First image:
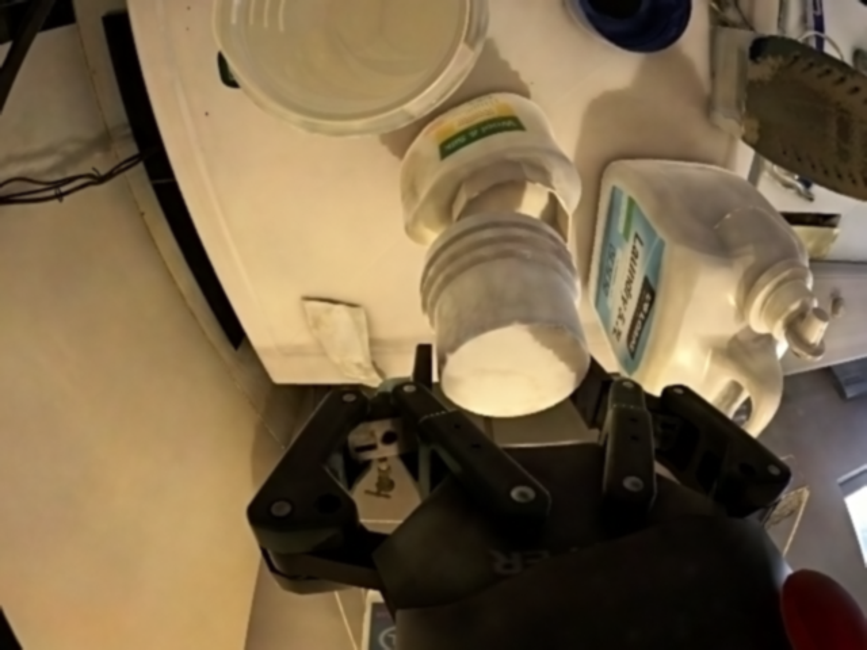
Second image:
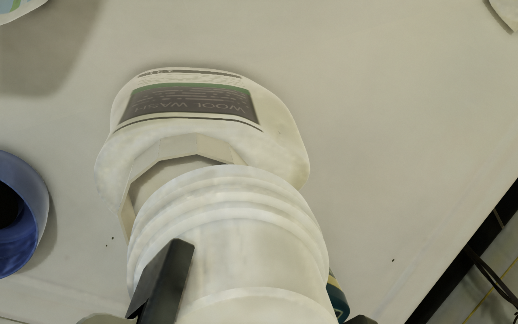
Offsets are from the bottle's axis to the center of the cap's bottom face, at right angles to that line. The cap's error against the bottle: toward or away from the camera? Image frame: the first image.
Away
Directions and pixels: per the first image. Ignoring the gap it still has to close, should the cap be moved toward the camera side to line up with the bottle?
Yes
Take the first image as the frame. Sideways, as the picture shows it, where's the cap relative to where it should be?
Too far left
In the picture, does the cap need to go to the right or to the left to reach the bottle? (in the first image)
It needs to go to the right.
